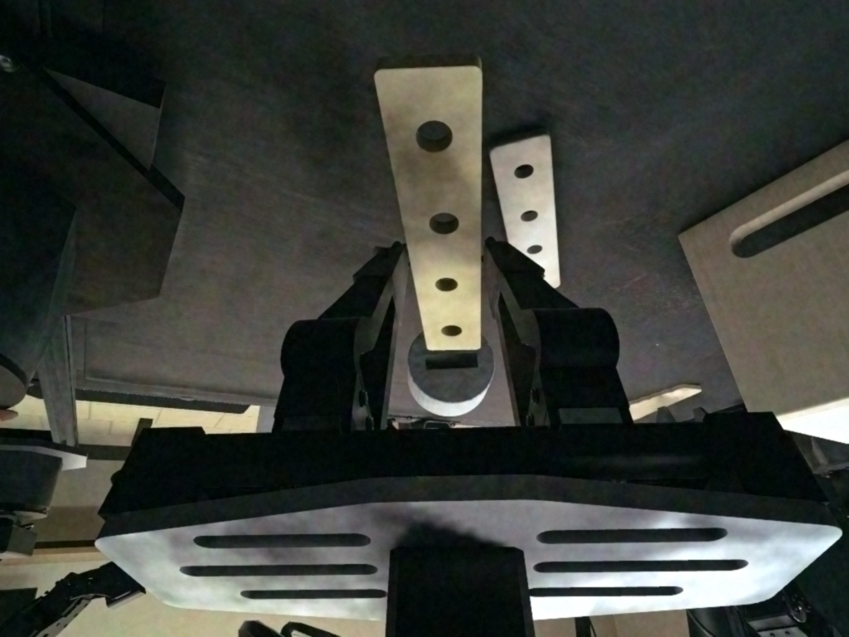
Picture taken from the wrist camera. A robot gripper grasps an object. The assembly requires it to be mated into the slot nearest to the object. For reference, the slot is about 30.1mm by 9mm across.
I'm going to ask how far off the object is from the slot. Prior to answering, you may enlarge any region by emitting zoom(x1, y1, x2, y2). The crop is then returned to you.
zoom(330, 190, 550, 410)
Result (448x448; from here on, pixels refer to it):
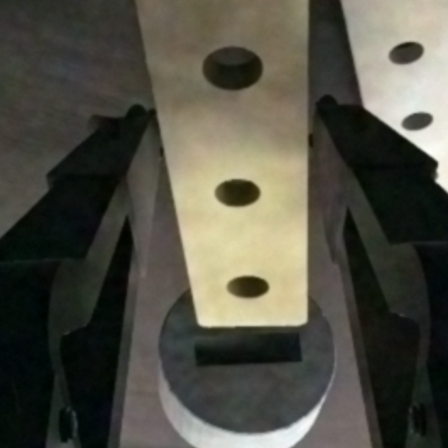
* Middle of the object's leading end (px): (253, 316)
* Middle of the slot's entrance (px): (247, 349)
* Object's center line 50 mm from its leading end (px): (243, 197)
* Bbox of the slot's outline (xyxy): [193, 332, 302, 366]
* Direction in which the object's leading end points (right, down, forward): [0.09, 0.55, 0.83]
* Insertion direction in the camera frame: [-0.04, 0.46, 0.89]
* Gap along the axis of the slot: 31.0 mm
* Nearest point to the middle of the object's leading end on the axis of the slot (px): (258, 302)
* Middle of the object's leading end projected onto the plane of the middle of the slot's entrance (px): (242, 362)
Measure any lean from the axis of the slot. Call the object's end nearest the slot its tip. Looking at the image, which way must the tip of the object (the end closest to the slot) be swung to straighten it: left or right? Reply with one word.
left
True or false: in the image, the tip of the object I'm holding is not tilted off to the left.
True
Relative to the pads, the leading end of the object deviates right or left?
Right
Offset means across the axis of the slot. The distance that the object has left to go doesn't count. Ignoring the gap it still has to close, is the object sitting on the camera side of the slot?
Yes
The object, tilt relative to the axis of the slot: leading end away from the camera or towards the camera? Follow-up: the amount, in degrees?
Towards, 3.8°
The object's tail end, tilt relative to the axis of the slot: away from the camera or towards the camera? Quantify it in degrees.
Away, 3.8°
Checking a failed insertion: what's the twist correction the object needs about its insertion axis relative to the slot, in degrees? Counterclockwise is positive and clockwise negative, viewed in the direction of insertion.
4.3°
